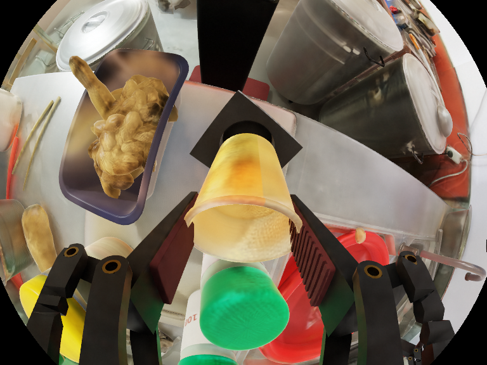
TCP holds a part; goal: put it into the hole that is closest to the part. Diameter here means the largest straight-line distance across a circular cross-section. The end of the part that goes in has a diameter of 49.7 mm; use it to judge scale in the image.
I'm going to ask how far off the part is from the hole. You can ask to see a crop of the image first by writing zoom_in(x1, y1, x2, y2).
zoom_in(100, 50, 330, 280)
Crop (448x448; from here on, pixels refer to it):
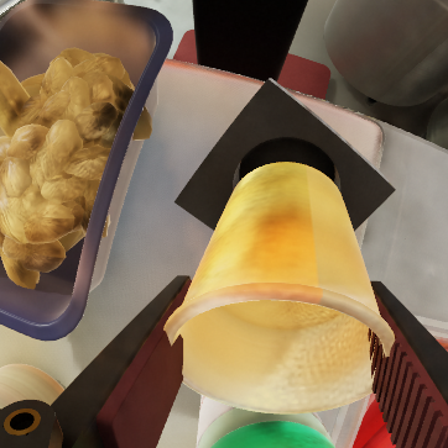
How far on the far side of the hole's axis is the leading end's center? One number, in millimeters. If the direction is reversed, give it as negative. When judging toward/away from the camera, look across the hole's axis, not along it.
-5.1
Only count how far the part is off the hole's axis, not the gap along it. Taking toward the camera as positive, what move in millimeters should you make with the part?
-5.1 mm
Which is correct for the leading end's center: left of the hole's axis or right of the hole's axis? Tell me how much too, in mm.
Right, 0.3 mm
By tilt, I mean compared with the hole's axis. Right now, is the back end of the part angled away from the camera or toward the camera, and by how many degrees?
Away from the camera, 12 degrees
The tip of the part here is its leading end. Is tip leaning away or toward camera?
toward
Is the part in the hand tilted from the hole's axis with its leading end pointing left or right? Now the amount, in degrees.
Right, 1°
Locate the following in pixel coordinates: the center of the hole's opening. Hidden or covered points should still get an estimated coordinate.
(286, 190)
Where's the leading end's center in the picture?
(286, 211)
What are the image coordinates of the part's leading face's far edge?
(285, 253)
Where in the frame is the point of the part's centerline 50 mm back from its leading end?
(281, 307)
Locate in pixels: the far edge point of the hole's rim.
(285, 238)
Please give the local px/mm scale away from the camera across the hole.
1.8
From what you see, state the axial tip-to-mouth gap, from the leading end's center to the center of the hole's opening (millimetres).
40.4 mm
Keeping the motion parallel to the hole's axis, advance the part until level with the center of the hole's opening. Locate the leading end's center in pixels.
(287, 180)
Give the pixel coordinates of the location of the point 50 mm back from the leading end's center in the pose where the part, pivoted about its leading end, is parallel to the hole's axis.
(285, 280)
